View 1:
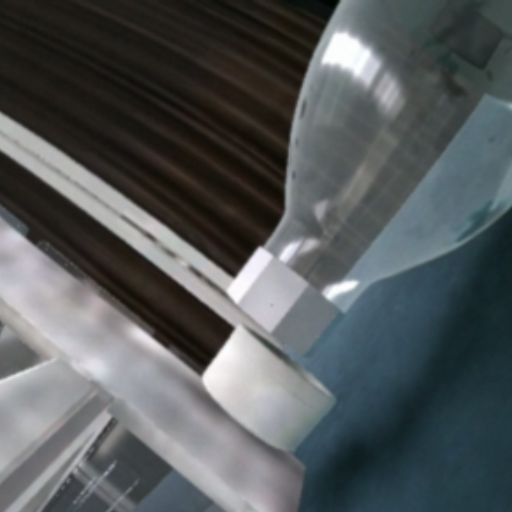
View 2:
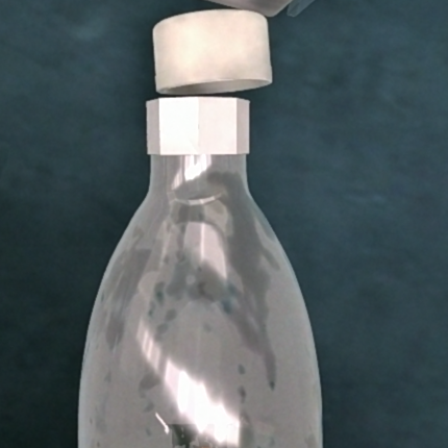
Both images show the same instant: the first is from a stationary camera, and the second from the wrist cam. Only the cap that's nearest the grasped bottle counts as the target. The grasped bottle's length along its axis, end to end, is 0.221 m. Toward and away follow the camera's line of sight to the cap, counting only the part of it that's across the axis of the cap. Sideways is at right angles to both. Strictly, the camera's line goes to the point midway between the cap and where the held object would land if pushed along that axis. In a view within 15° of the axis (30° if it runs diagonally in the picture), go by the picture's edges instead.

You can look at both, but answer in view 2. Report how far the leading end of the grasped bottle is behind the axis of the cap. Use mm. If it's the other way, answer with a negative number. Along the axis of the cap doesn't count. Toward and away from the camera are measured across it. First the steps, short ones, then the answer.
View 2: leading end at (197, 100), cap at (214, 87)
View 1: leading end at (268, 325), cap at (289, 361)
Let g be the gap along the axis, d the offset away from view 2's camera, and s the offset to the right in view 2
s ≈ -4.6 mm
In view 2 it looks 3.0 mm out along the axis: 0.99 g + 0.1 d = 3.0
In view 1 it looks -9.3 mm across the axis (right is positive): 0.98 d - 0.2 s = -9.3
Solving: g = 4.1 mm, d = -10.4 mm
=> -10.4
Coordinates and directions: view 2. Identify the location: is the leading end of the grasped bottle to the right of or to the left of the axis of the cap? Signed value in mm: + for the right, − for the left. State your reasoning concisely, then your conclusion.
Leading end at (197, 100), cap at (214, 87)
Gap along the axis ≈ 4.2 mm
Pushed straight in, it lands at (196, 84)
Its miss has a component of 17.3 px to the left
Scale that way ≈ 3.71 px/mm
Offset = 17.3 / 3.71 = 4.7 mm
=> -4.7
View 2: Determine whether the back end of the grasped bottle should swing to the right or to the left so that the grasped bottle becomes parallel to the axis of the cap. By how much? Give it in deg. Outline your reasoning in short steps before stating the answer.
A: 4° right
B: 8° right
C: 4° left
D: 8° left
Leading end at (197, 100)
50 mm back along its center line: (199, 287)
If it were straight, that would be at (211, 287)
The difference has a component of 12.8 px to the left
At about 3.67 px/mm, that's 12.8 / 3.67 = 3.5 mm
Its back end leans asin(3.5 / 50) = 4° that way, so its leading end points to the right
=> A
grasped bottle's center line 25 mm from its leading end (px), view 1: (331, 244)
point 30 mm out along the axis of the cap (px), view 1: (359, 267)
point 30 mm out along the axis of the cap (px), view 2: (221, 194)
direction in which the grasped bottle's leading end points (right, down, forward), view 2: [-0.01, -0.99, -0.14]
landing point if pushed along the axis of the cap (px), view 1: (258, 338)
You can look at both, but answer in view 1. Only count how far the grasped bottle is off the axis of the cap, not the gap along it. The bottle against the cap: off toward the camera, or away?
toward the camera
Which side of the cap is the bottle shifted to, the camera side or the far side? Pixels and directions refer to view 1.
The camera side, 6.3 mm.
